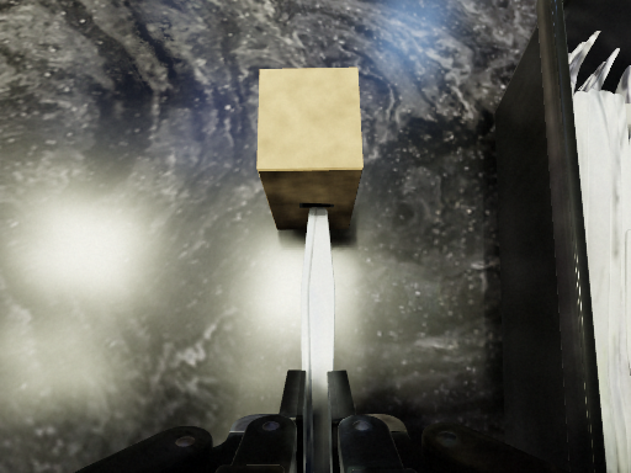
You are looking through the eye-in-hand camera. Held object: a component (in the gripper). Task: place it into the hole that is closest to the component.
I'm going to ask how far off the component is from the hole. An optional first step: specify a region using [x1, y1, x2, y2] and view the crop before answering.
[250, 180, 380, 310]
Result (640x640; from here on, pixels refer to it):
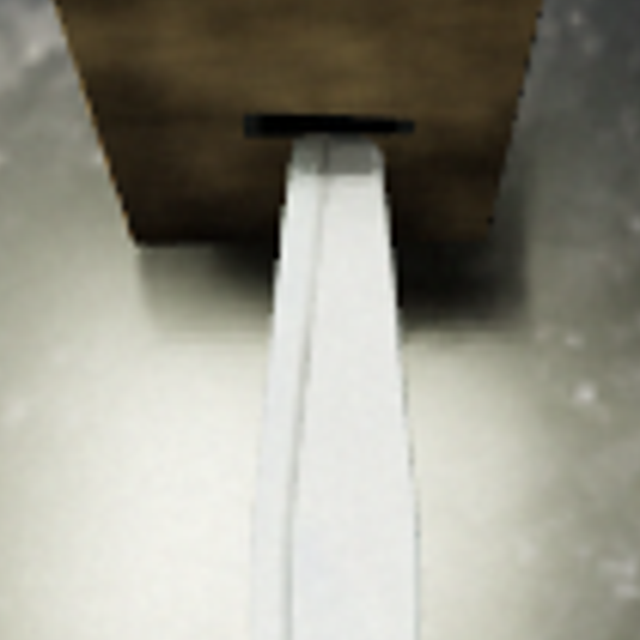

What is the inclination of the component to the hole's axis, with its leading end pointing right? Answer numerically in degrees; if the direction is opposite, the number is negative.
1

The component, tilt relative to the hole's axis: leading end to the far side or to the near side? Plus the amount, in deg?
Far side, 9°

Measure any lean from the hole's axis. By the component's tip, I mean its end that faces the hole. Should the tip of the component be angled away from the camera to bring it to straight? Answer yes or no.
no

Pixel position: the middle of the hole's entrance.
[329, 124]

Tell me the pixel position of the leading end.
[336, 137]

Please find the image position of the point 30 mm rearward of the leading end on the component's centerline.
[333, 477]

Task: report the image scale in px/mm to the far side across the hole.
4.3

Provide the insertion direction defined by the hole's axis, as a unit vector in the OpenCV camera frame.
[-0.02, -0.96, 0.29]

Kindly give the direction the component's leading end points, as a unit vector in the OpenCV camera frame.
[0.01, -0.90, 0.43]

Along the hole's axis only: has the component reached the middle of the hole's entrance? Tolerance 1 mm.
Yes

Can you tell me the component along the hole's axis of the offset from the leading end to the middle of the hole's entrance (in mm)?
0.8 mm

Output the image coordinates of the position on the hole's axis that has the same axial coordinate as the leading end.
[329, 133]

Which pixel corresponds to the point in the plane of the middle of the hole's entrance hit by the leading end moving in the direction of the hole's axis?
[336, 127]

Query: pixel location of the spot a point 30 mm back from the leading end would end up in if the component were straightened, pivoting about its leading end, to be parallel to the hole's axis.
[343, 492]
